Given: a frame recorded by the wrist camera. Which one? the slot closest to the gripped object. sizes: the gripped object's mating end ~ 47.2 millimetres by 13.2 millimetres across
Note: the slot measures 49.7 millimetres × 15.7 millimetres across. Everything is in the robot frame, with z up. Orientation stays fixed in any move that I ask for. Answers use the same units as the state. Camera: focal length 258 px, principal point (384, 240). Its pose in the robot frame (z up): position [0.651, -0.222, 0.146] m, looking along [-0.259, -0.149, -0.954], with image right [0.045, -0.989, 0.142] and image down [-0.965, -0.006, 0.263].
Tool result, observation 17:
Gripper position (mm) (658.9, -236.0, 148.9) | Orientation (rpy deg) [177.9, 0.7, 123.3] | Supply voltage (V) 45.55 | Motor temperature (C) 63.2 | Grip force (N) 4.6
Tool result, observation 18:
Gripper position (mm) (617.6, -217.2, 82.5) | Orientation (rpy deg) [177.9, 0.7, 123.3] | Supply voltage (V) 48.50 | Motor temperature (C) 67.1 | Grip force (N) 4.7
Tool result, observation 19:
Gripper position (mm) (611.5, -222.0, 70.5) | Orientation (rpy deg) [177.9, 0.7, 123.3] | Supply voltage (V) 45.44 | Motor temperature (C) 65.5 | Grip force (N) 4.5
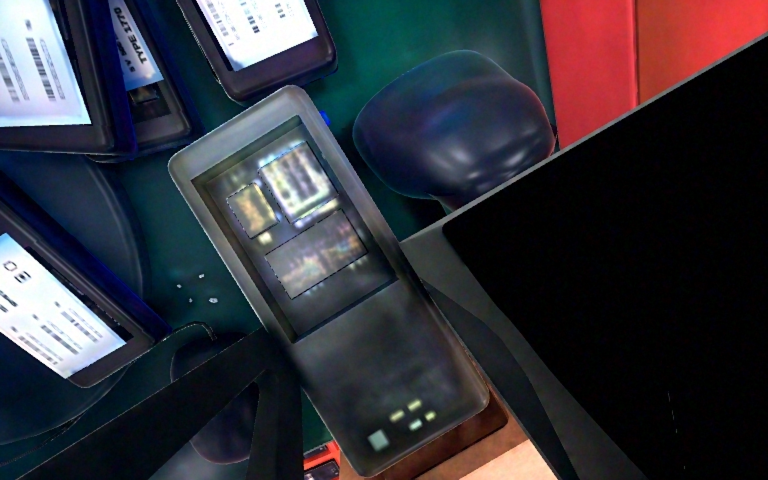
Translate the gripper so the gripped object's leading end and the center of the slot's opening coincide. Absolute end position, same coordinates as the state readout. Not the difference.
(608.6, -223.8, 70.4)
